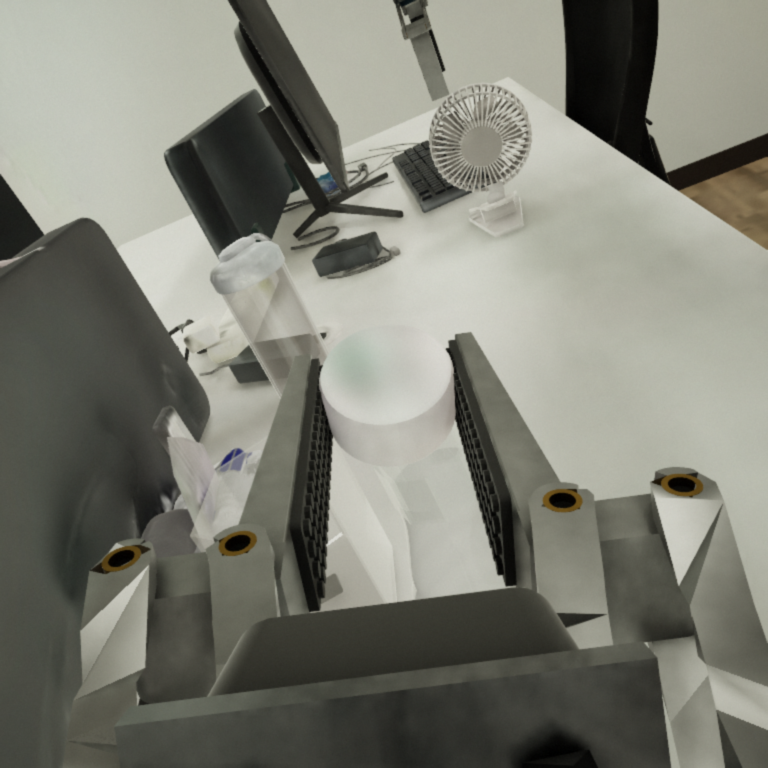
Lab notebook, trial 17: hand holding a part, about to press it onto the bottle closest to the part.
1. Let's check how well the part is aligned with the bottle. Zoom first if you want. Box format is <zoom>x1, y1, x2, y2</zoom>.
<zoom>270, 310, 530, 570</zoom>
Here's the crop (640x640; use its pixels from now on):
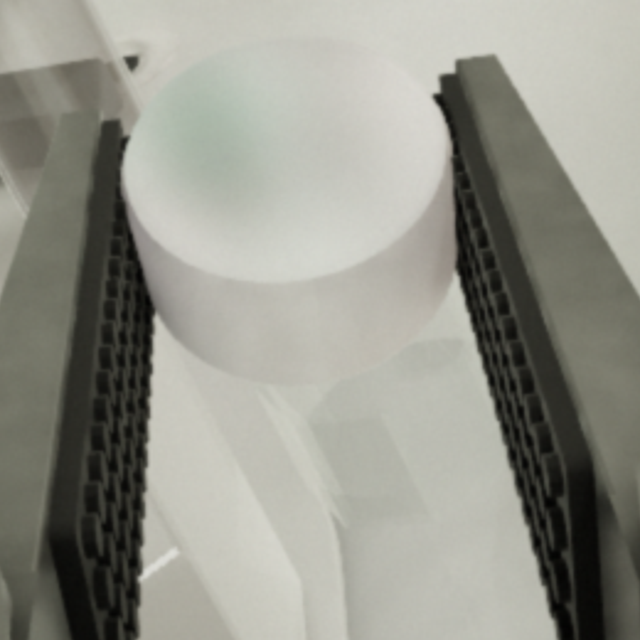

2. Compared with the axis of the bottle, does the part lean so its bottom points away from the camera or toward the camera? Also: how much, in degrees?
24 degrees away

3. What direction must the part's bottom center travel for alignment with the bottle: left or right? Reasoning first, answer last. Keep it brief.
Bottom at (301, 263), bottle at (369, 341)
Gap along the axis ≈ 12.0 mm
Pushed straight on, it lands at (342, 348)
Its miss has a component of 27.3 px left
Scale that way ≈ 9.07 px/mm
Offset = 27.3 / 9.07 = 3.0 mm
Final answer: right

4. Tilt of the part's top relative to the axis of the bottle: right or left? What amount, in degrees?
10 degrees right
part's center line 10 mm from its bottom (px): (292, 204)
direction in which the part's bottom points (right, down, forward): [0.10, 0.64, 0.76]
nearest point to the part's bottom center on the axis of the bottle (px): (329, 255)
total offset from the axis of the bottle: 3.2 mm
